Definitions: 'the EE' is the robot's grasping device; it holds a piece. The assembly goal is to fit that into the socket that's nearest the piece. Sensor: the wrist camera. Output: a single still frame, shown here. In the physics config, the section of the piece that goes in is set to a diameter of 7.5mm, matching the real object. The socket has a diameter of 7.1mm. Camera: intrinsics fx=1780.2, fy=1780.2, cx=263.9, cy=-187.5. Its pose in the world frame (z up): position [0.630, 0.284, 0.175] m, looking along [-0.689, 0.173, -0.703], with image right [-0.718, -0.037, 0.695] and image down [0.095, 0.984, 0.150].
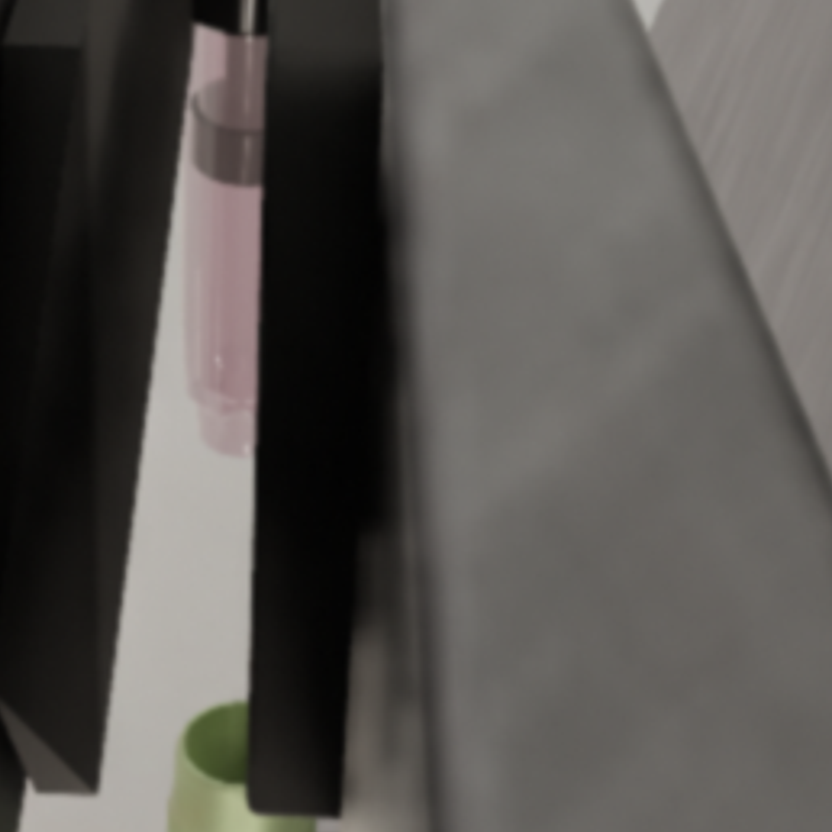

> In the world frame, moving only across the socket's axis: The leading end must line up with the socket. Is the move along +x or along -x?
+x
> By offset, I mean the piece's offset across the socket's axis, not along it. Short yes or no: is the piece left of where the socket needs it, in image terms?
Yes
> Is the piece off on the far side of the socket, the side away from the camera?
Yes
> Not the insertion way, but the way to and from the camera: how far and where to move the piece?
6.0 mm closer to the camera
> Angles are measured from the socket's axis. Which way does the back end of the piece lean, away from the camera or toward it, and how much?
Toward the camera, 12.7 degrees.
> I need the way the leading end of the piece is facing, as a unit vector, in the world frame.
[-0.16, 0.98, -0.14]
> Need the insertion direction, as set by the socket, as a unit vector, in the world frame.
[0.00, 1.00, 0.01]
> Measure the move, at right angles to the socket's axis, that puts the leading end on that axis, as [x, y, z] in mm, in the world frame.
[3.7, -0.1, 4.8]
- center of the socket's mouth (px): (243, 743)
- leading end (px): (241, 425)
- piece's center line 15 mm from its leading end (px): (245, 222)
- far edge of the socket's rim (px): (244, 703)
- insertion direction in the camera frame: [-0.03, 0.99, 0.16]
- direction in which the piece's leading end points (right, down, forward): [-0.02, 0.93, 0.38]
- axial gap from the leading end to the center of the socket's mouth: 17.3 mm
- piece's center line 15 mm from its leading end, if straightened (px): (247, 195)
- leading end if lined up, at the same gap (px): (251, 477)
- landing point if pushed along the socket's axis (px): (234, 678)
